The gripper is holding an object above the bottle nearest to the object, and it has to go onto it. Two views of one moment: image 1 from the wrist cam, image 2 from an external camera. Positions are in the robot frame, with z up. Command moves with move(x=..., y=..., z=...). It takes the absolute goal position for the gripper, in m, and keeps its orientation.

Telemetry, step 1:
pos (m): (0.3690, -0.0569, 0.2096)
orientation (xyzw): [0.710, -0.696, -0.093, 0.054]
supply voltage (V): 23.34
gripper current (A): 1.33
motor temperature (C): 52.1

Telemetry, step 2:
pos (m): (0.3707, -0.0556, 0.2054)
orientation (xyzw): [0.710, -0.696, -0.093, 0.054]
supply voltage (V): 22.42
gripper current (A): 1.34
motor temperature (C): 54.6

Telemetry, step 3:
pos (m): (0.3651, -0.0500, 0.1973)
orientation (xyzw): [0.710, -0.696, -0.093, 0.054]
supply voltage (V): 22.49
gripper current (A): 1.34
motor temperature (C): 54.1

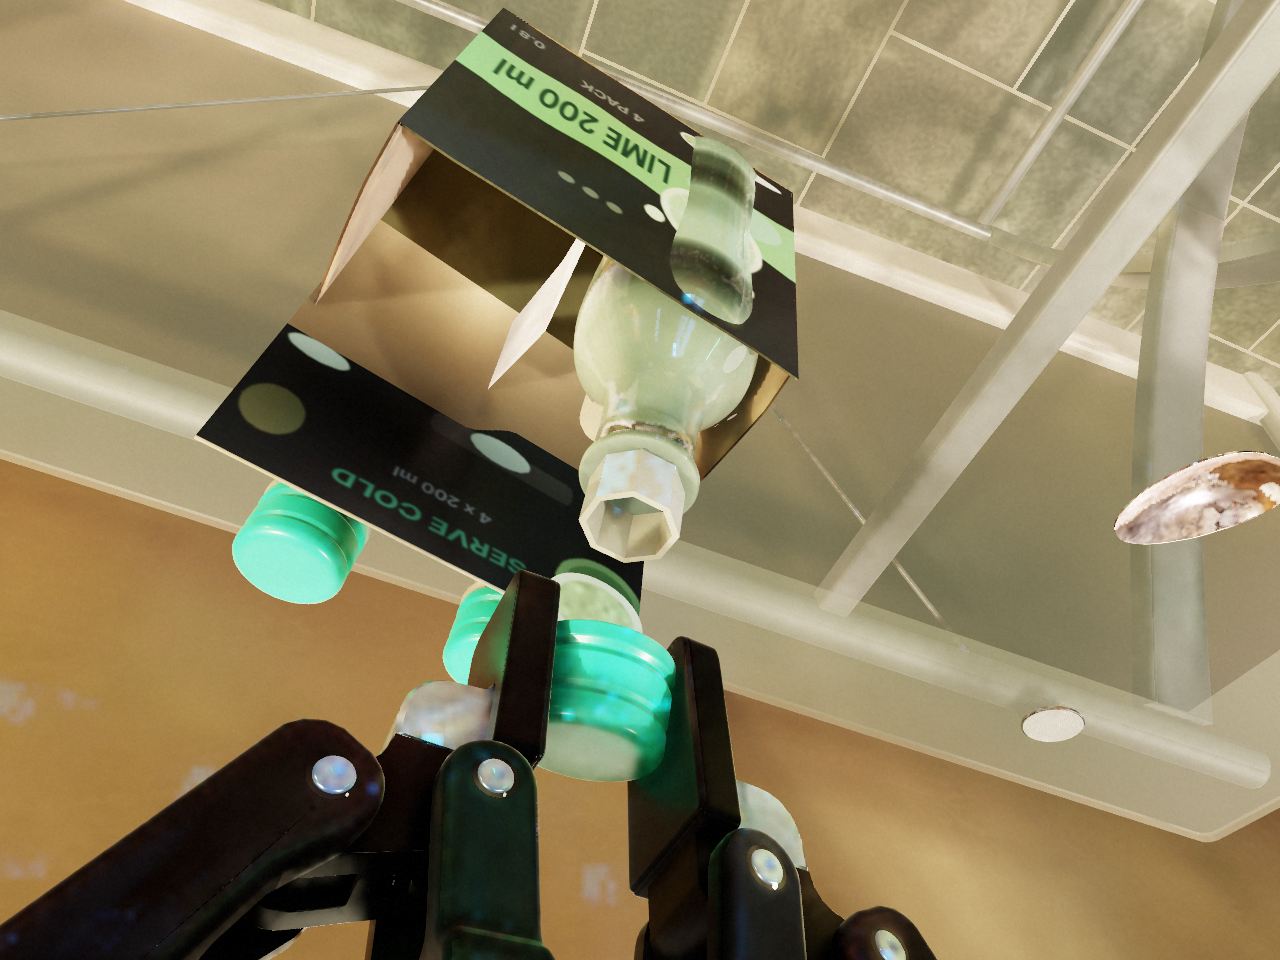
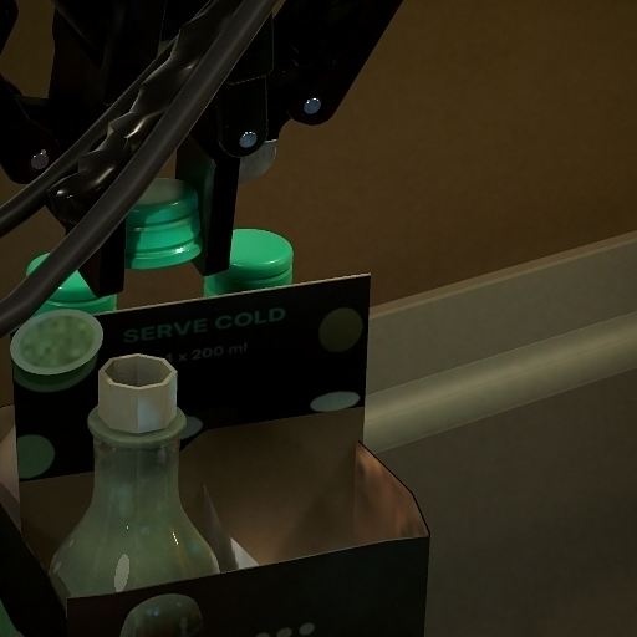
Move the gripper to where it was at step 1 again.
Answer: move(x=0.3690, y=-0.0569, z=0.2096)

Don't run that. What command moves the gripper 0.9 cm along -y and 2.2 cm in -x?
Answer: move(x=0.3431, y=-0.0590, z=0.1973)
